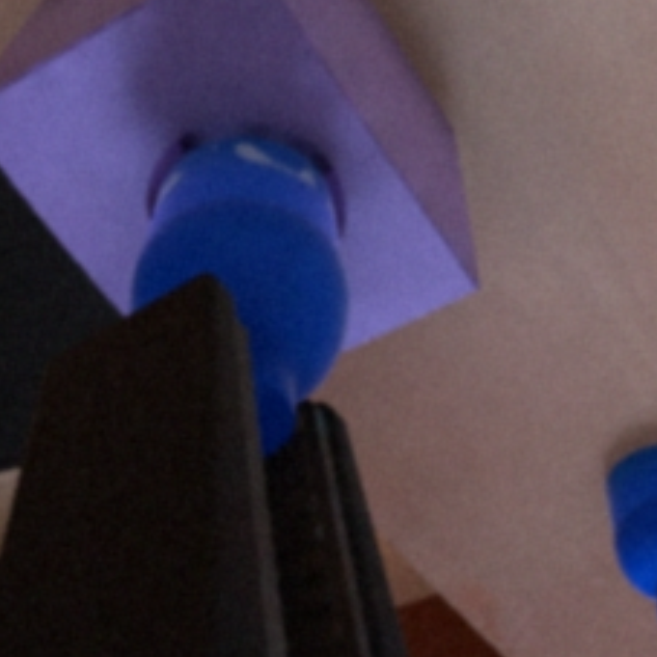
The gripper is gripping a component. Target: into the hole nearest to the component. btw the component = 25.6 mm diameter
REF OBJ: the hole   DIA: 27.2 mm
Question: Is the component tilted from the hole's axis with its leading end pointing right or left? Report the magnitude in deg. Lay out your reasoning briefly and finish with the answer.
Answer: Leading end at (245, 211)
20 mm back along its center line: (240, 300)
If it were straight, that would be at (229, 301)
The difference has a component of 10.6 px right
At about 8.53 px/mm, that's 10.6 / 8.53 = 1.2 mm
Its rear end leans asin(1.2 / 20) = 3° that way, so its leading end points left
Answer: 3° left

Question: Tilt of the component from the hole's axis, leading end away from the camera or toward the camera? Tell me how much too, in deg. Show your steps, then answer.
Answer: If it were straight, the component would be seen about 33° from end-on
It's seen about 32° from end-on
Its rear end leans 33 - 32 = 1° toward the camera, so its leading end points away from the camera
Answer: 1° away
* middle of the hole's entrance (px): (245, 209)
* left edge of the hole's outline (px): (146, 189)
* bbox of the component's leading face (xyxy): [157, 134, 333, 281]

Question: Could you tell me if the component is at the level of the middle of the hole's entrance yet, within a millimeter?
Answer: yes
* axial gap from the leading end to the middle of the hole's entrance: 0.9 mm
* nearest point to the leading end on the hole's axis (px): (245, 212)
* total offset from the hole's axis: 0.2 mm
